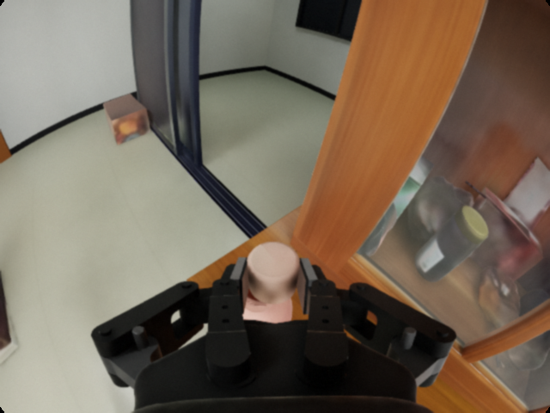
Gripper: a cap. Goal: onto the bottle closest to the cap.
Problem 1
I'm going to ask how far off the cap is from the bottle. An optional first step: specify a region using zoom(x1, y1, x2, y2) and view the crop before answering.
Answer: zoom(230, 230, 330, 330)
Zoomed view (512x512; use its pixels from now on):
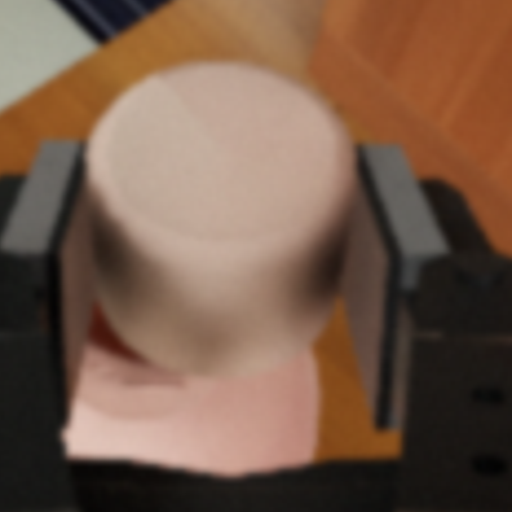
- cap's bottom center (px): (218, 273)
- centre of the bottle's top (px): (149, 280)
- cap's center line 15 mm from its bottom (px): (220, 210)
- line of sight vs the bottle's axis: 23.5 degrees
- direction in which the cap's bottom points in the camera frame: [-0.03, 0.79, 0.61]
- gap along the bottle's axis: 10.5 mm
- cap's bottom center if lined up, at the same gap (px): (155, 251)
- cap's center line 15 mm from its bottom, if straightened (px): (233, 227)
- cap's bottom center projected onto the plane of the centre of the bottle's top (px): (208, 301)
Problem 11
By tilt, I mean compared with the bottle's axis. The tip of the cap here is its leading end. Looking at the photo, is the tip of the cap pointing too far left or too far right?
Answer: It's pointing too far right.
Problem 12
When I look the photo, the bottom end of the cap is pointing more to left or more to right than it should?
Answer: right
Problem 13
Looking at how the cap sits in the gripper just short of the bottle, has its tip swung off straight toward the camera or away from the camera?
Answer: Its tip has swung 8.2° toward the camera.
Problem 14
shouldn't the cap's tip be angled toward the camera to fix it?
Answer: no
